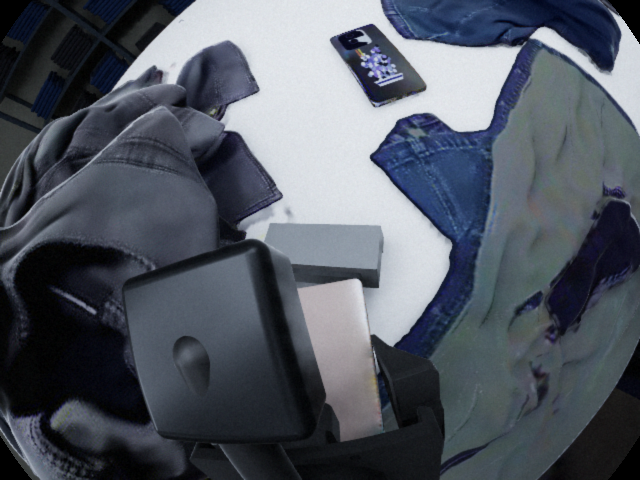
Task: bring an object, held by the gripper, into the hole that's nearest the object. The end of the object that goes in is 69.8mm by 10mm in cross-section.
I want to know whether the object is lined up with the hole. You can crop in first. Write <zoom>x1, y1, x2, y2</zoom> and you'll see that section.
<zoom>220, 260, 410, 450</zoom>
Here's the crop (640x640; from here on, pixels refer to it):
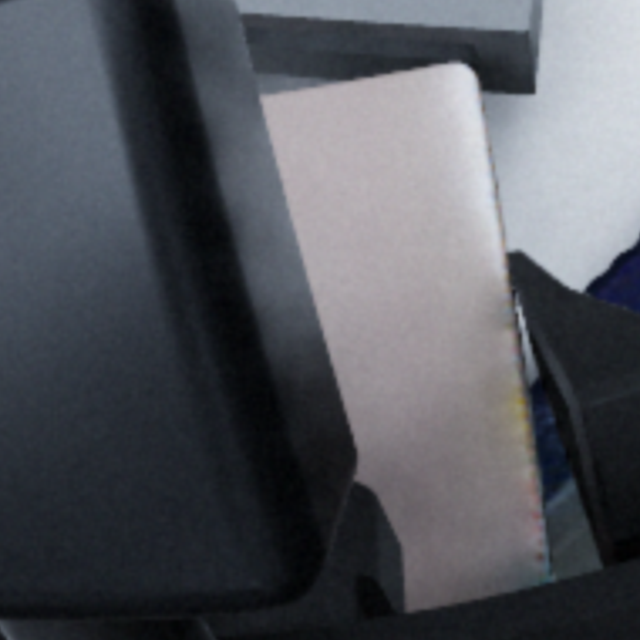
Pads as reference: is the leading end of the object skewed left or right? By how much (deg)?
right, 6°
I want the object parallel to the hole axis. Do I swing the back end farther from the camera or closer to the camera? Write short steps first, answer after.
If it were straight, the object would be seen about 72° from end-on
It's seen about 67° from end-on
Its back end leans 72 - 67 = 5° closer to the camera, so its leading end points farther from the camera
So: farther
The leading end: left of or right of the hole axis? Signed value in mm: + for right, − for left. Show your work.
Leading end at (331, 89), hole at (331, 42)
Gap along the axis ≈ 12.5 mm
Pushed straight in, it lands at (340, 41)
Its miss has a component of 8.5 px right
Scale that way ≈ 4.11 px/mm
Offset = 8.5 / 4.11 = 2.1 mm
So: 2.1
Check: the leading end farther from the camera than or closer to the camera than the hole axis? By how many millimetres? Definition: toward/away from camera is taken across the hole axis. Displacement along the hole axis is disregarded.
Unclear from this view: probably between 10.0 mm closer and 0.0 mm. I'd look again from closer, or from another side.
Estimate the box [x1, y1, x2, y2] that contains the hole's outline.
[191, 21, 479, 62]
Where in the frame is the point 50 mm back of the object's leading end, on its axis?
(351, 297)
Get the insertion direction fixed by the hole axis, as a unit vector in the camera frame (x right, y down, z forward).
[0.18, -0.86, 0.47]
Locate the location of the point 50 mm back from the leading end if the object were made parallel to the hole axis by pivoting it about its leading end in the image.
(290, 297)
